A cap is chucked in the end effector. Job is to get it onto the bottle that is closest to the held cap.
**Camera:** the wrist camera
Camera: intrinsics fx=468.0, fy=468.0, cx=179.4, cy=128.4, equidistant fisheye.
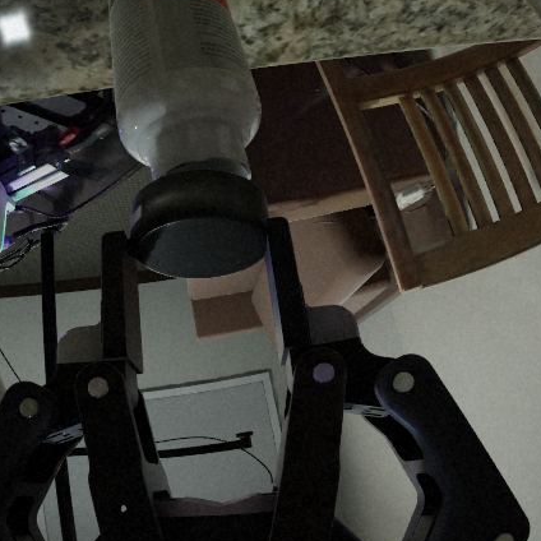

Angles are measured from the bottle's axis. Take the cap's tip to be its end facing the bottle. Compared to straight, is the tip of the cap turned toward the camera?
No
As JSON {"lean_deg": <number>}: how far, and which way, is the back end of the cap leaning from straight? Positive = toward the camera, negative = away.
{"lean_deg": 8}
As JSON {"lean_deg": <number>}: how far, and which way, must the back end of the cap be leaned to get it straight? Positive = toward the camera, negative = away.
{"lean_deg": -8}
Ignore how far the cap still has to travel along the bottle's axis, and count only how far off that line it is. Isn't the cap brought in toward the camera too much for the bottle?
Yes
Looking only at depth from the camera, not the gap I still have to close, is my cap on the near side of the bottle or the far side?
It's on the near side.
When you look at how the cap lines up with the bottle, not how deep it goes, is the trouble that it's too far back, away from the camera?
No
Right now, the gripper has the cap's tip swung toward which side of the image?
Right
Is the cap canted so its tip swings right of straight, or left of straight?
Right
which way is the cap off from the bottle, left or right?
left
